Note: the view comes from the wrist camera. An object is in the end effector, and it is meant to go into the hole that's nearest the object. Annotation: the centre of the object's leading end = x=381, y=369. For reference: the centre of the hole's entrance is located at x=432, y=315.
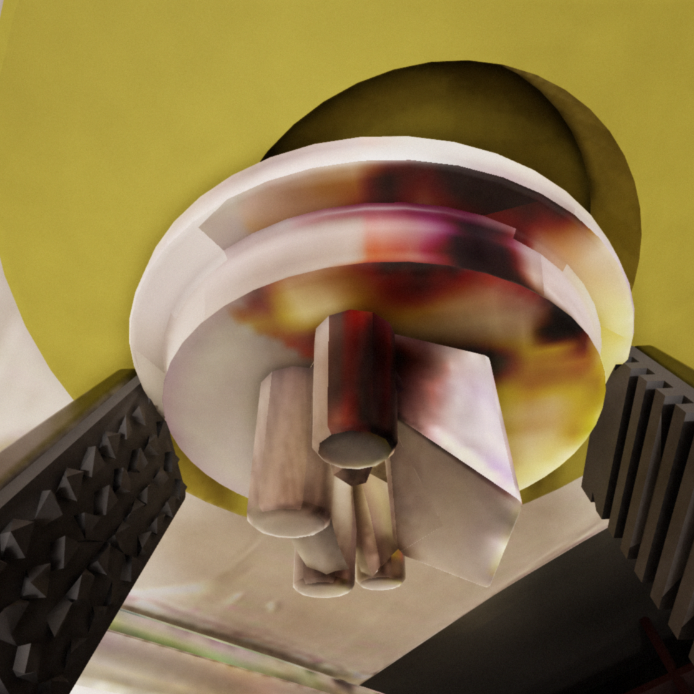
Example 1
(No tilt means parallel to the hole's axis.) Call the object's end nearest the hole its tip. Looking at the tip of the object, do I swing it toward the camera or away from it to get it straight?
Away
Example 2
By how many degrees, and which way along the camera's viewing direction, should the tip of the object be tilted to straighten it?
10° away from the camera
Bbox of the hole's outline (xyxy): [214, 61, 641, 459]
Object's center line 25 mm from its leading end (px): x=387, y=529
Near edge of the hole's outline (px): x=364, y=79
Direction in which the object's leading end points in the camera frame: [-0.02, -0.79, 0.61]
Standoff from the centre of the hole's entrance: 13.0 mm
